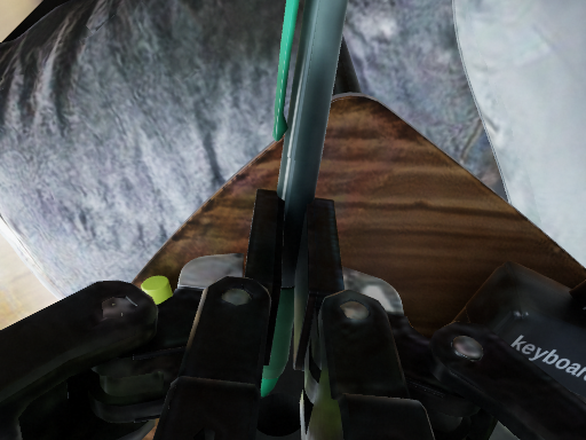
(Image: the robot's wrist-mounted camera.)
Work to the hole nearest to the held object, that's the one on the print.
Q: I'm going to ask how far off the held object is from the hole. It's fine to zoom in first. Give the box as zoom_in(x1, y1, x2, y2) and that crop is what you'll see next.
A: zoom_in(190, 300, 330, 440)
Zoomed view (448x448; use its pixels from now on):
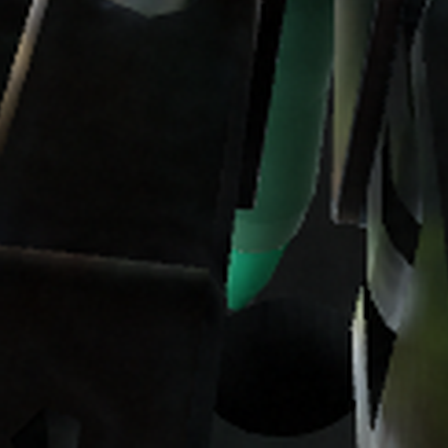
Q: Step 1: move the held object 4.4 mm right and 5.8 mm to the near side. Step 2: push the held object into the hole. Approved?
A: Not yet. Swing the held object's back end 8° left and 5° to the far side, pivoting on its leading end. Then make that move, and slide it straight in.
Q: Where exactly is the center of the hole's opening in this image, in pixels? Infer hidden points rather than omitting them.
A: [284, 364]
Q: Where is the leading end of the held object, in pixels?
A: [235, 302]
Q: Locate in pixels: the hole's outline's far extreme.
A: [280, 298]
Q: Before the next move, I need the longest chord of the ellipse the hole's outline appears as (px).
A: 176
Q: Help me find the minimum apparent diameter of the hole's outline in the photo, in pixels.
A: 137
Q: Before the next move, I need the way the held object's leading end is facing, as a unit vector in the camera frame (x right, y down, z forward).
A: [-0.14, 0.85, 0.51]
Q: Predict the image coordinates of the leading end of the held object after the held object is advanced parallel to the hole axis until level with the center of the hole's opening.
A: [236, 320]
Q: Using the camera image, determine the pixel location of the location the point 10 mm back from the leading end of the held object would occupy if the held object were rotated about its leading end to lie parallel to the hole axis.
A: [231, 223]
